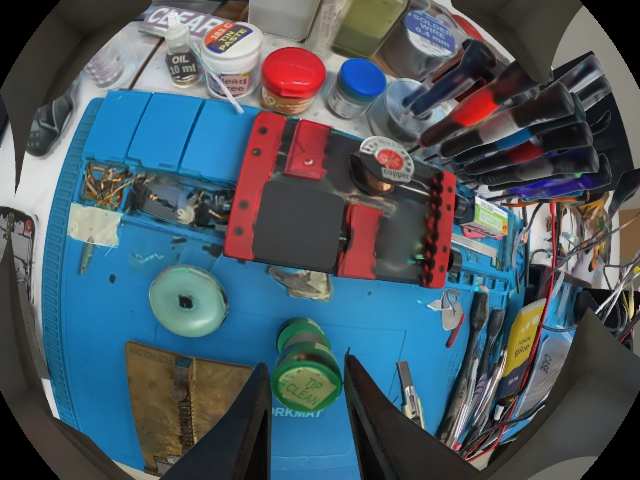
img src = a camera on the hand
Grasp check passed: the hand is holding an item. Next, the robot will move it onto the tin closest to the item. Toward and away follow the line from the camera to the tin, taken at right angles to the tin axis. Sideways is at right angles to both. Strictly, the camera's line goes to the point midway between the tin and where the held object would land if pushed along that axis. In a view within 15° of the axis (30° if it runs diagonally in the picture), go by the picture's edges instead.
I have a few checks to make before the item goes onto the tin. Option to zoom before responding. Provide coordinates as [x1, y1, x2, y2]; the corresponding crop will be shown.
[230, 290, 340, 400]
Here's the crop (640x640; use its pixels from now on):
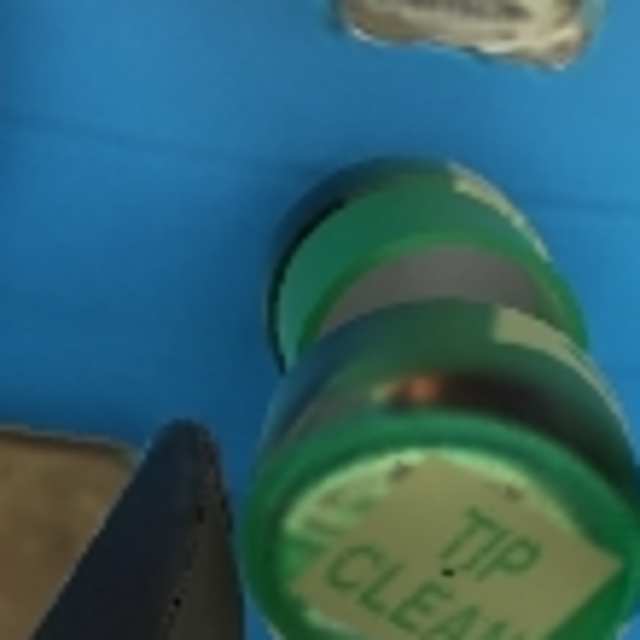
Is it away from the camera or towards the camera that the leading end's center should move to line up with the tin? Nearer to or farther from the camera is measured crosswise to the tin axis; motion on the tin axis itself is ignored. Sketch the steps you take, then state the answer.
Leading end at (445, 463), tin at (444, 369)
Gap along the axis ≈ 10.2 mm
Pushed straight on, it lands at (420, 411)
Its miss has a component of 28.2 px away from the camera
Scale that way ≈ 9.98 px/mm
Offset = 28.2 / 9.98 = 2.8 mm
Final answer: towards
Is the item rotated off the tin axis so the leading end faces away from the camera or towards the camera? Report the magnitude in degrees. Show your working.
Leading end at (445, 463)
10 mm back along its center line: (447, 523)
If it were straight, that would be at (474, 521)
The difference has a component of 8.6 px towards the camera
At about 10.95 px/mm, that's 8.6 / 10.95 = 0.8 mm
Its tail end leans asin(0.8 / 10) = 5° that way, so its leading end points away from the camera
Final answer: 5 degrees away
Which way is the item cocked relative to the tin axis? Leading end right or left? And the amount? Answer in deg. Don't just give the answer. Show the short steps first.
Leading end at (445, 463)
10 mm back along its center line: (447, 523)
If it were straight, that would be at (474, 521)
The difference has a component of 24.6 px left
At about 13.33 px/mm, that's 24.6 / 13.33 = 1.8 mm
Its tail end leans asin(1.8 / 10) = 10° that way, so its leading end points right
Final answer: 10 degrees right
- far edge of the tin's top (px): (502, 482)
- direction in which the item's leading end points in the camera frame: [-0.06, 0.04, 1.00]
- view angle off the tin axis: 27 degrees
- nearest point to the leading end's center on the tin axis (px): (471, 418)
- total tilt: 12 degrees
